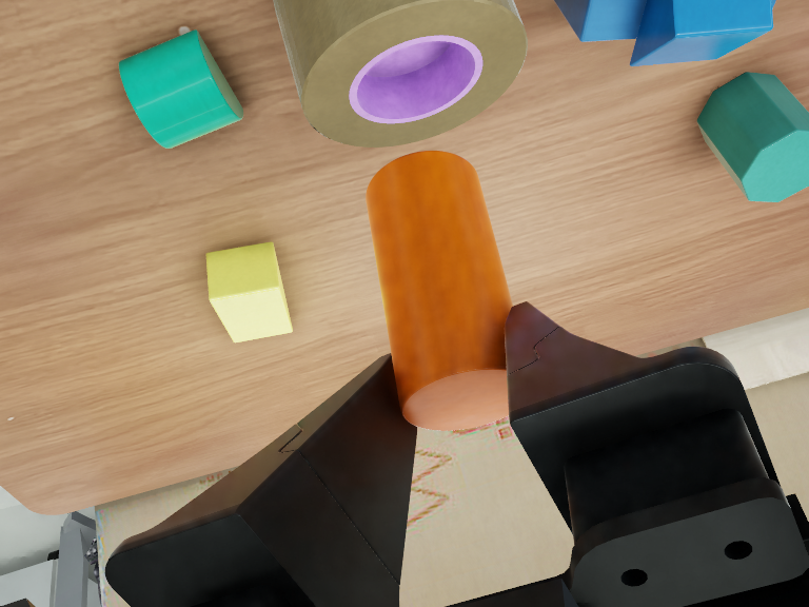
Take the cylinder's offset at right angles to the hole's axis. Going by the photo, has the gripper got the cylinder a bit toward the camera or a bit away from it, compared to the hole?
A bit toward the camera, 6.5 mm.

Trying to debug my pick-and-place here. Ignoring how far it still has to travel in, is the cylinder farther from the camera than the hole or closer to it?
Closer

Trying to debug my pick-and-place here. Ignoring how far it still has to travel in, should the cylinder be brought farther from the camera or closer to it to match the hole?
Farther

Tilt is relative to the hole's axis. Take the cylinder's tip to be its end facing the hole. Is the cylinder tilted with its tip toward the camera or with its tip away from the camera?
It's tilted 14.4° with its tip away from the camera.

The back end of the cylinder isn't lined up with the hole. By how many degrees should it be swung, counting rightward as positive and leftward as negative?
+4.0°

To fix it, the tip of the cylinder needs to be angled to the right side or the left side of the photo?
It needs to be angled to the left side.

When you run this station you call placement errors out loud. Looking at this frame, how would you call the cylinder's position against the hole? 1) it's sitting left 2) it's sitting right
1
